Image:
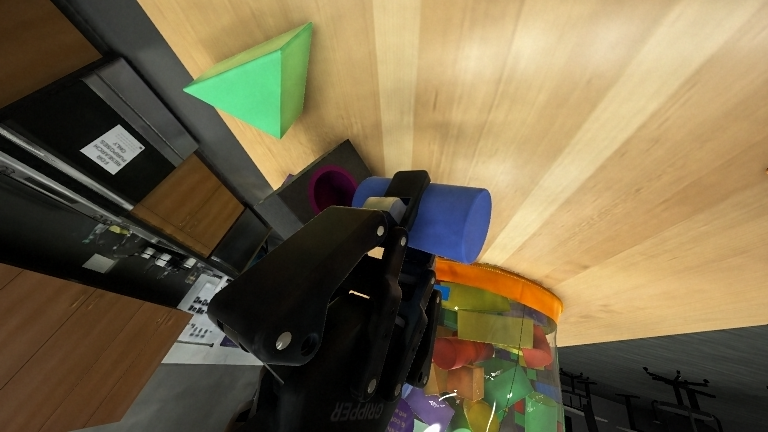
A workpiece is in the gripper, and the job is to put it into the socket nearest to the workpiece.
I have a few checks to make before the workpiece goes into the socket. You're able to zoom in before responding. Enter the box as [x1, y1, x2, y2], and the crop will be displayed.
[250, 90, 480, 320]
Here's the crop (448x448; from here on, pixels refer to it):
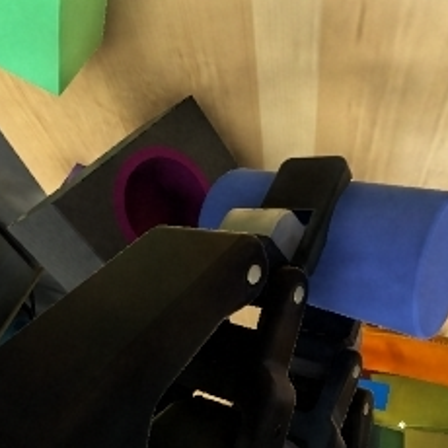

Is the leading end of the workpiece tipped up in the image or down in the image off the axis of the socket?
Up

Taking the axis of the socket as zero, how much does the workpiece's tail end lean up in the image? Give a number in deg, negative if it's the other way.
-20.8

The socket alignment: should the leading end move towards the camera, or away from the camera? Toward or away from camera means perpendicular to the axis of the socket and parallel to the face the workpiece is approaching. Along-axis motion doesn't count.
Away

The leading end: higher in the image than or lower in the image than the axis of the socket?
Lower

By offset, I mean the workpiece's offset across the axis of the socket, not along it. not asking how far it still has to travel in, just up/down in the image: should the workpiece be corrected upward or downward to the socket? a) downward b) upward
b
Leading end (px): [236, 223]
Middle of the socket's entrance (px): [169, 206]
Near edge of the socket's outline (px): [126, 218]
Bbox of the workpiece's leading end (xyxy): [195, 168, 270, 277]
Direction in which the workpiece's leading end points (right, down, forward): [-0.77, -0.20, 0.61]
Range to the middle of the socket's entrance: 19.8 cm
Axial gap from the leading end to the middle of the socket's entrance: 39.8 mm
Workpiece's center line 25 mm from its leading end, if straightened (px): [288, 209]
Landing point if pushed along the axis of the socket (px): [172, 241]
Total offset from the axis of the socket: 14.9 mm
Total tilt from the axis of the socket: 20.8 degrees
